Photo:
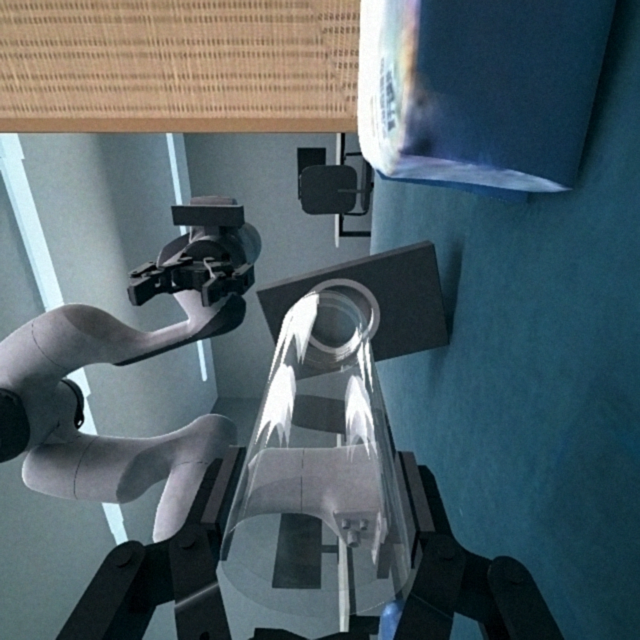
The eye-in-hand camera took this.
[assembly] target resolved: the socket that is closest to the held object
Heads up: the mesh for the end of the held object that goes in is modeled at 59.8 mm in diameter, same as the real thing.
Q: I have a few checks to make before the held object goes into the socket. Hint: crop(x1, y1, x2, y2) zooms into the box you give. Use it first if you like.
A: crop(100, 230, 440, 570)
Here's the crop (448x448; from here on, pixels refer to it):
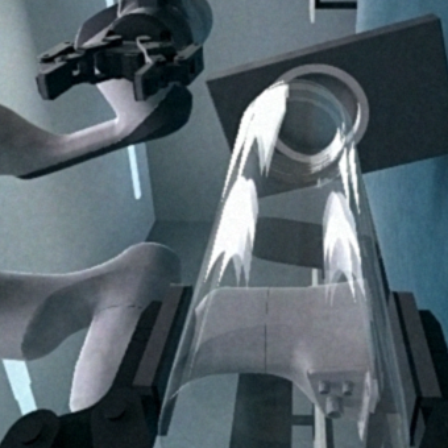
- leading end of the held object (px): [297, 121]
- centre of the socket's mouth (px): [315, 115]
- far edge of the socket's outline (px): [316, 155]
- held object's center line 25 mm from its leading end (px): [296, 140]
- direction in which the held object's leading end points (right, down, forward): [0.03, -0.44, 0.90]
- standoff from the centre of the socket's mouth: 21.4 mm
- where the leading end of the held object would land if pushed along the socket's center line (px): [297, 109]
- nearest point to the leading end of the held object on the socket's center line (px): [316, 128]
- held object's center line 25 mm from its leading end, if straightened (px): [297, 138]
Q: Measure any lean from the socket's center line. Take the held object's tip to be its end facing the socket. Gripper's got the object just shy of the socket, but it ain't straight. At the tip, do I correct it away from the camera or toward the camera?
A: Away
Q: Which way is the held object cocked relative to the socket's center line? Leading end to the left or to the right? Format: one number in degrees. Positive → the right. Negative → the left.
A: 1
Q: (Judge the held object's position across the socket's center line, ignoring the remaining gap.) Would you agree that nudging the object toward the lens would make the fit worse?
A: Yes
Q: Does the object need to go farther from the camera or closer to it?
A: Farther from the camera, by 5.2 mm.
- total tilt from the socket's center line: 4°
